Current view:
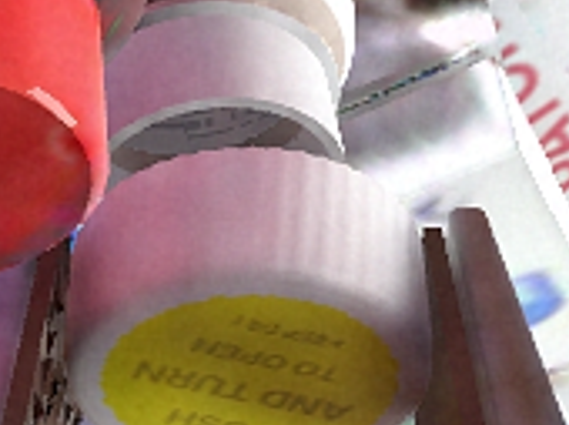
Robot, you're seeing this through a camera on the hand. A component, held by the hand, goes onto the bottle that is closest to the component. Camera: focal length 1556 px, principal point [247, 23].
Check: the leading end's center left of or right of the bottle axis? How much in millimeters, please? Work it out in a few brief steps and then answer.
Leading end at [247, 263], bottle at [213, 192]
Gap along the axis ≈ 12.3 mm
Pushed straight on, it lands at [232, 176]
Its miss has a component of 21.6 px right
Scale that way ≈ 8.85 px/mm
Offset = 21.6 / 8.85 = 2.4 mm
Answer: 2.4 mm right
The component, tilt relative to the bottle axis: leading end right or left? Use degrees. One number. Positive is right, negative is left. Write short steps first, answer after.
Leading end at [247, 263]
10 mm back along its center line: [248, 342]
If it were straight, that would be at [261, 341]
The difference has a component of 12.4 px left
At about 9.78 px/mm, that's 12.4 / 9.78 = 1.3 mm
Its back end leans asin(1.3 / 10) = 7° that way, so its leading end points right
Answer: 7
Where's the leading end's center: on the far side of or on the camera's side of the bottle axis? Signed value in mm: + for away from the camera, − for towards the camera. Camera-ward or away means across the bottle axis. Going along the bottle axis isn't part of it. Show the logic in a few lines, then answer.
Leading end at [247, 263], bottle at [213, 192]
Gap along the axis ≈ 12.3 mm
Pushed straight on, it lands at [232, 176]
Its miss has a component of 12.7 px towards the camera
Scale that way ≈ 5.71 px/mm
Offset = 12.7 / 5.71 = 2.2 mm
Answer: -2.2
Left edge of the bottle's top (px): [77, 216]
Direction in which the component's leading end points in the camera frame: [-0.01, -0.69, 0.72]
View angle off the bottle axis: 50°
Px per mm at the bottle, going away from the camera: 5.7
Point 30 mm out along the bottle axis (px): [250, 422]
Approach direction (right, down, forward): [-0.14, -0.69, 0.71]
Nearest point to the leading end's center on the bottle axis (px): [227, 279]
